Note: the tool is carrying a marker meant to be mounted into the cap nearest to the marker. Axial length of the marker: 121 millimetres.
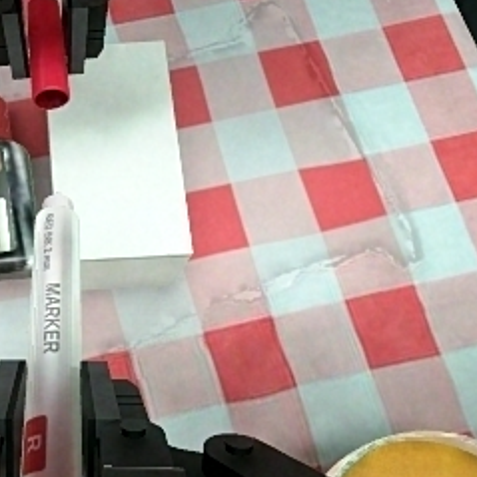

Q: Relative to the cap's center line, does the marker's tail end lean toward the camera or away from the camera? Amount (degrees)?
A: 26° toward
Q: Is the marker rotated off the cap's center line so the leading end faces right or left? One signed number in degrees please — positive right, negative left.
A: 4
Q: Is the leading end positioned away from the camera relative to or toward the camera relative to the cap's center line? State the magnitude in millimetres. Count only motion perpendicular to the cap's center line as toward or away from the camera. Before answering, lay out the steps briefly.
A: Leading end at (58, 193), cap at (51, 99)
Gap along the axis ≈ 36.8 mm
Pushed straight in, it lands at (50, 99)
Its miss has a component of 0.1 px toward the camera
Scale that way ≈ 1.59 px/mm
Offset = 0.1 / 1.59 = 0.1 mm
Final answer: 0.1 mm toward
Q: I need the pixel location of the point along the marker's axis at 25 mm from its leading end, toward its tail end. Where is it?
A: (57, 243)
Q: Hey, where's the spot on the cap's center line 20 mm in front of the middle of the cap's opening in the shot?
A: (55, 149)
